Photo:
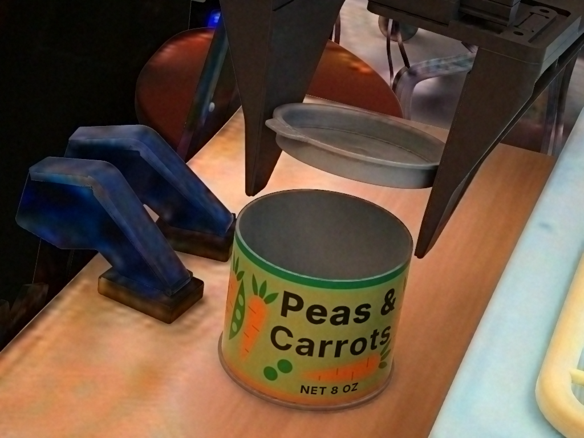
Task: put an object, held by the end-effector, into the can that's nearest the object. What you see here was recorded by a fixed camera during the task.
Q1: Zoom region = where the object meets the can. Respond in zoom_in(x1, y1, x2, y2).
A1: zoom_in(160, 0, 520, 360)
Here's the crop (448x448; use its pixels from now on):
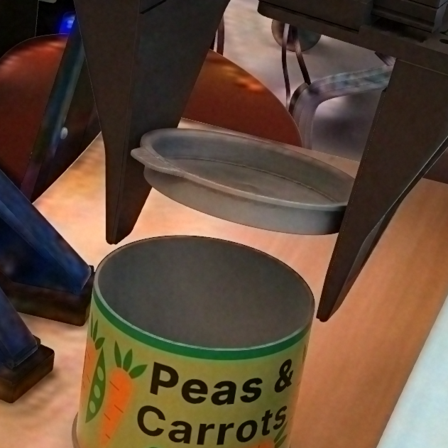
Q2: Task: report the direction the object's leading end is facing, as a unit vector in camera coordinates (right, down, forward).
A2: [-0.23, 0.93, 0.29]
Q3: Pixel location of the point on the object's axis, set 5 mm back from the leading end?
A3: (250, 181)
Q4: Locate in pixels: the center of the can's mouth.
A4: (204, 289)
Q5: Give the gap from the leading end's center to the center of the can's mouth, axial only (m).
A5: 0.0270 m
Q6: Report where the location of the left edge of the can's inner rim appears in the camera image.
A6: (98, 273)
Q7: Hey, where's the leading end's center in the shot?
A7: (246, 197)
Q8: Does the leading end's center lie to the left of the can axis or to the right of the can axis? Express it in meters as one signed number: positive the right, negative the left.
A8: 0.0076
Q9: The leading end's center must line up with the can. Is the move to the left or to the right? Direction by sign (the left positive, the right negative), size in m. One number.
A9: 0.0076
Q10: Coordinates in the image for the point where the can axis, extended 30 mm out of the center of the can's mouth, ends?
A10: (218, 196)
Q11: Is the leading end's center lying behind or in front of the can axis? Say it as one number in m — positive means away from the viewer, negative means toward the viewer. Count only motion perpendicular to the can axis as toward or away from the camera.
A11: 0.0078
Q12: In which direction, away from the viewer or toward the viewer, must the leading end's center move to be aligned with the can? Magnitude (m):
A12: Toward, 0.0078 m
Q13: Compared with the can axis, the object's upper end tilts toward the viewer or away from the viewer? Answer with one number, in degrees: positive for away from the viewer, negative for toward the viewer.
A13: 13
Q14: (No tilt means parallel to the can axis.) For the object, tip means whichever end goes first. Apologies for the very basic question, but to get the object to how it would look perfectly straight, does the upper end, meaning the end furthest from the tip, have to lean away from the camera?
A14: No
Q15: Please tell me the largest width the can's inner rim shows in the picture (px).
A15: 214 px
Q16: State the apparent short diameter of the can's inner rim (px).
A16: 107 px
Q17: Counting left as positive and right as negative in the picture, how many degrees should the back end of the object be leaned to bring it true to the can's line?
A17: 5°
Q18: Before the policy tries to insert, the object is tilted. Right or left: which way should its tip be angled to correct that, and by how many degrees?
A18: Right, 5 degrees
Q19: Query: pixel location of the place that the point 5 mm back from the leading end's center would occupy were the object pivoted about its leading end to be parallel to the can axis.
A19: (248, 182)
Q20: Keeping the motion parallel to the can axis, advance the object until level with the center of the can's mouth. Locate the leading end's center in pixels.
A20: (233, 280)
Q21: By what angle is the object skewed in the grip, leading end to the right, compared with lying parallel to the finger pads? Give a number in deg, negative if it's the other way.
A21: 0
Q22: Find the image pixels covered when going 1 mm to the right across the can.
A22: 3.5
